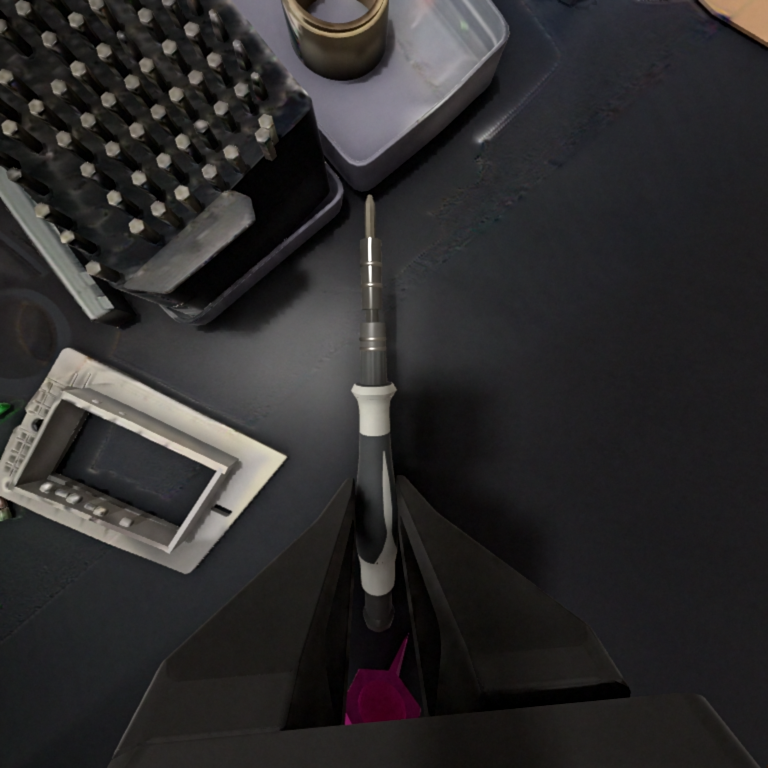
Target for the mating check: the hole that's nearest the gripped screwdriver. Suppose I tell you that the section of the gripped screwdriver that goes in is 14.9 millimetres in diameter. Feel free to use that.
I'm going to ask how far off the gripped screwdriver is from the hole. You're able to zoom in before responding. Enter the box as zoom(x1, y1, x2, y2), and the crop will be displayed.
zoom(170, 440, 490, 760)
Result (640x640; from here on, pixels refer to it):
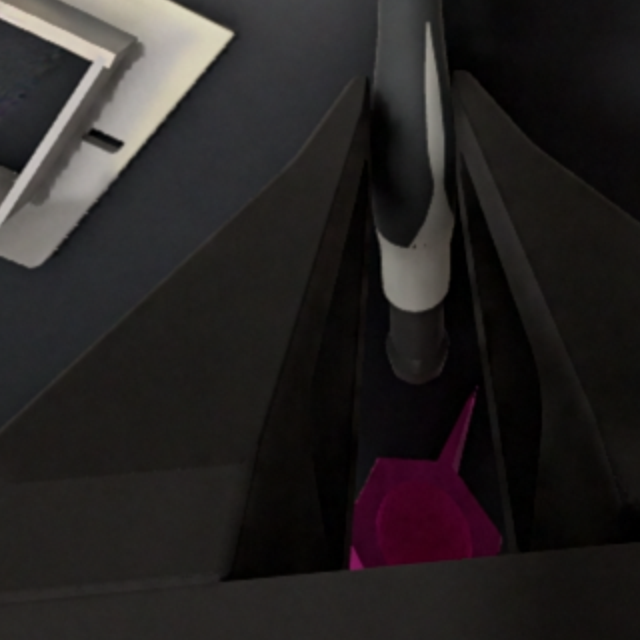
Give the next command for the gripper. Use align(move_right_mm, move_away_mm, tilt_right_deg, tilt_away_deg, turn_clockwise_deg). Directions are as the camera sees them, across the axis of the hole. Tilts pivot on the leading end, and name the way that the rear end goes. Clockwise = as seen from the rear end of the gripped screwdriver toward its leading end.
align(8.7, -20.2, 11, 15, 0)
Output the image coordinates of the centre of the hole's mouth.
[424, 532]
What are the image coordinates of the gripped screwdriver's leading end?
[417, 354]
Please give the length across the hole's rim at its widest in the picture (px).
116
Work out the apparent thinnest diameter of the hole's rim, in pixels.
90
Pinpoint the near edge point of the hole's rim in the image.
[413, 588]
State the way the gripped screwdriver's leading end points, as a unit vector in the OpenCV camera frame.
[0.02, 0.98, 0.19]
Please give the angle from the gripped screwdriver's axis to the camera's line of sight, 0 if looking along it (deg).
39.5
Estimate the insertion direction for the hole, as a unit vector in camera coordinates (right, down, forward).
[-0.23, 0.97, -0.02]
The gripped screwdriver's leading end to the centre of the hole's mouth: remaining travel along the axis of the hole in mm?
12.9 mm
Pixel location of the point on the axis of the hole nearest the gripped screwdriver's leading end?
[441, 459]
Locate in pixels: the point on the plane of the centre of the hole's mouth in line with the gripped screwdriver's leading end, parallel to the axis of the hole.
[404, 414]
